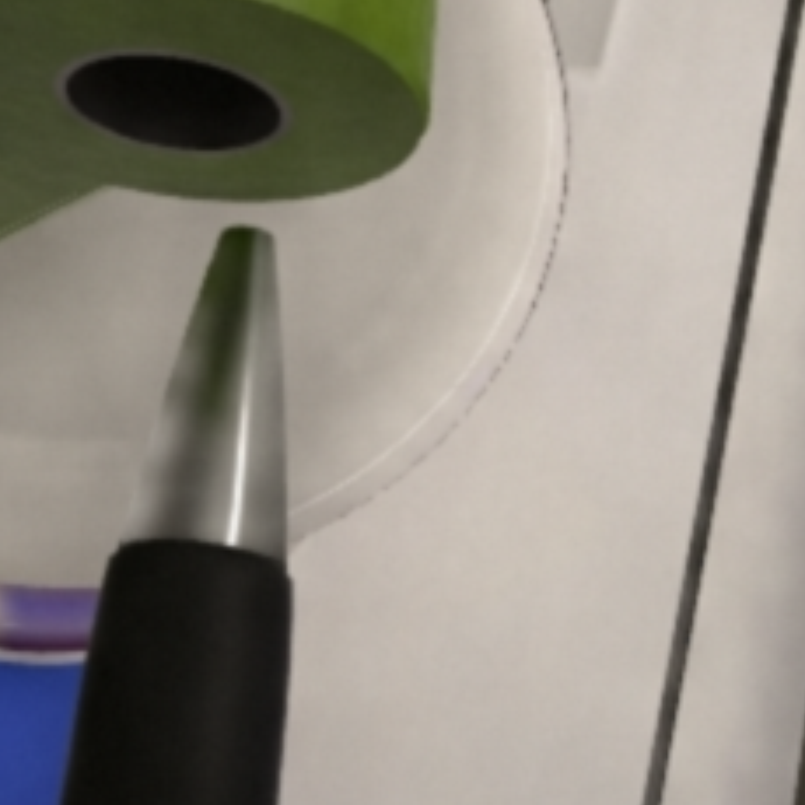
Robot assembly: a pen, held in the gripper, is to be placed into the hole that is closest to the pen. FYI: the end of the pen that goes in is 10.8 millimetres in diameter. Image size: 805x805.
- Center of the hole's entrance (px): (173, 105)
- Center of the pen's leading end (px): (247, 237)
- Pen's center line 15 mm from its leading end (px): (213, 487)
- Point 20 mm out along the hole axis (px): (109, 480)
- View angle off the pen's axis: 66°
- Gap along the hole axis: 0.28 cm
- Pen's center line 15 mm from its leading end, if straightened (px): (213, 492)
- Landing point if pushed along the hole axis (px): (253, 193)
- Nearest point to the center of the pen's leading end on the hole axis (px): (165, 153)
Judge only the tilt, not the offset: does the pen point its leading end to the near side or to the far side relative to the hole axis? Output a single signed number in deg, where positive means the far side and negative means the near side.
4
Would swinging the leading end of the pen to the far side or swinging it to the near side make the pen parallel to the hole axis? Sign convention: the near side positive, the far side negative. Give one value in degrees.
4
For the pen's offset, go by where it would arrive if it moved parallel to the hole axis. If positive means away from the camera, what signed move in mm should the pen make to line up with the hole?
-11.2 mm
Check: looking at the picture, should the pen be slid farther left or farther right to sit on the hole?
Farther left
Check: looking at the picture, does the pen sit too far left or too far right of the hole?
Too far right
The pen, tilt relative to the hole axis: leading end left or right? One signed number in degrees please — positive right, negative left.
0
